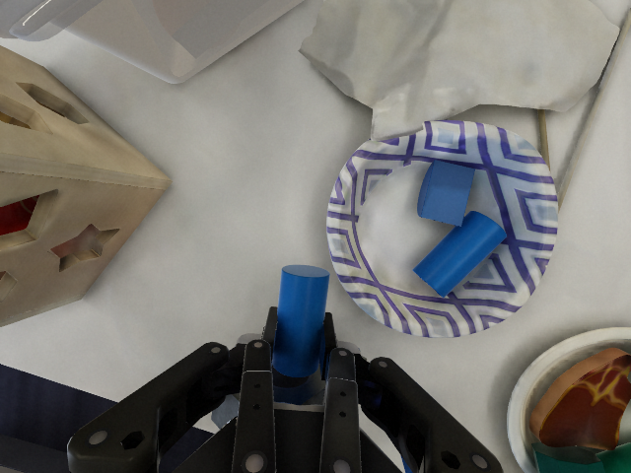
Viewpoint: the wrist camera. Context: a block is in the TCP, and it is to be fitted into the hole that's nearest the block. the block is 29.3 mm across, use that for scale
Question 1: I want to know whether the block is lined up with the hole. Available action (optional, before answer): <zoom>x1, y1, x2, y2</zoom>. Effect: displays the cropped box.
<zoom>200, 250, 420, 470</zoom>
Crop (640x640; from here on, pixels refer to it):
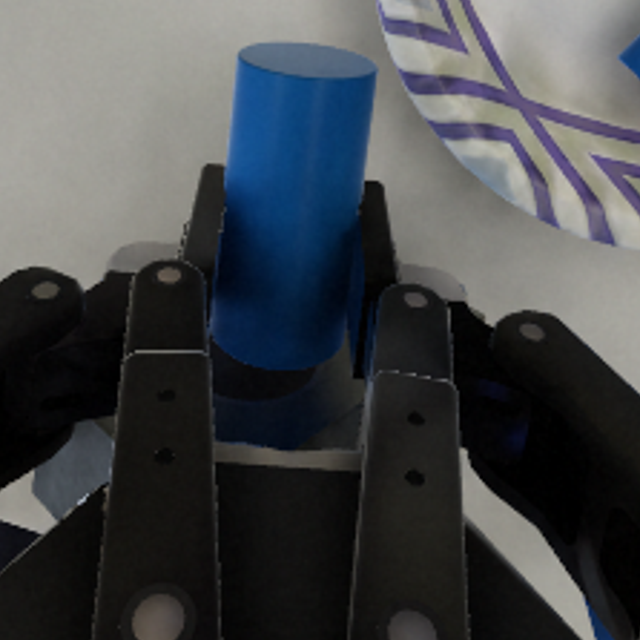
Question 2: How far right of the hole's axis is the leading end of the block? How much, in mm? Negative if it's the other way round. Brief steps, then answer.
Leading end at (277,328), hole at (248,354)
Gap along the axis ≈ 6.9 mm
Pushed straight in, it lands at (274,357)
Its miss has a component of 25.7 px right
Scale that way ≈ 4.61 px/mm
Offset = 25.7 / 4.61 = 5.6 mm
Answer: 5.6
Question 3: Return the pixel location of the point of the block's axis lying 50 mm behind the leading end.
(302,105)
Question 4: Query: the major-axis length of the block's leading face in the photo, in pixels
136 px
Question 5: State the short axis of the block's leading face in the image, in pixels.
79 px
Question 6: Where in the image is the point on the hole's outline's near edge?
(241,400)
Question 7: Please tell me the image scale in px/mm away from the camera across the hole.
2.8
